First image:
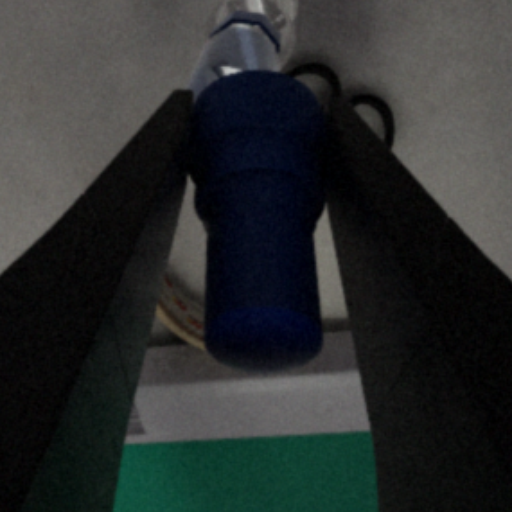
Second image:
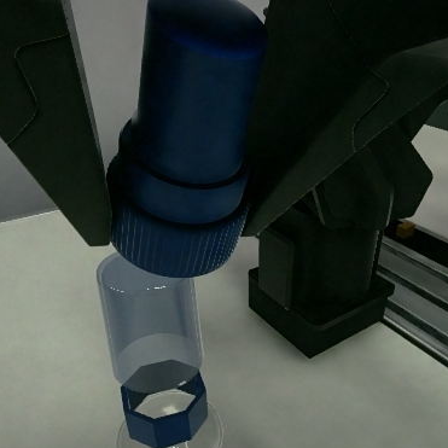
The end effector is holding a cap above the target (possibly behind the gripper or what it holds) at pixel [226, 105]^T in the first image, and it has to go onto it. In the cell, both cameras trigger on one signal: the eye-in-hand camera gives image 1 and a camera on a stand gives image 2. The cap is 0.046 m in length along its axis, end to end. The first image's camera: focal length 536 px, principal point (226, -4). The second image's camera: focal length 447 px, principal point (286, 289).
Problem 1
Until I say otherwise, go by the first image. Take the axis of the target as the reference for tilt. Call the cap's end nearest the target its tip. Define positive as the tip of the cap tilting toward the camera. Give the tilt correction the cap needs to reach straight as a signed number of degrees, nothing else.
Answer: -21

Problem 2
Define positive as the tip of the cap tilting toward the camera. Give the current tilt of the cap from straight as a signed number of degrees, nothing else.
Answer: 21

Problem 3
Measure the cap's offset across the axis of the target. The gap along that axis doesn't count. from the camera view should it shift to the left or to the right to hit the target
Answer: to the left

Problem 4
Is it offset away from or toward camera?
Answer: Toward

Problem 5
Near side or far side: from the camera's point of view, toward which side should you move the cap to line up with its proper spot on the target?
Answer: Far side

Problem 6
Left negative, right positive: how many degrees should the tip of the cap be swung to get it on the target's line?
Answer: 10°

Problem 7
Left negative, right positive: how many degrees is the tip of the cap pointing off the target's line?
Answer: -10°

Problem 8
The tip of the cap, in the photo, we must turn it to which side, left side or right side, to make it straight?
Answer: right
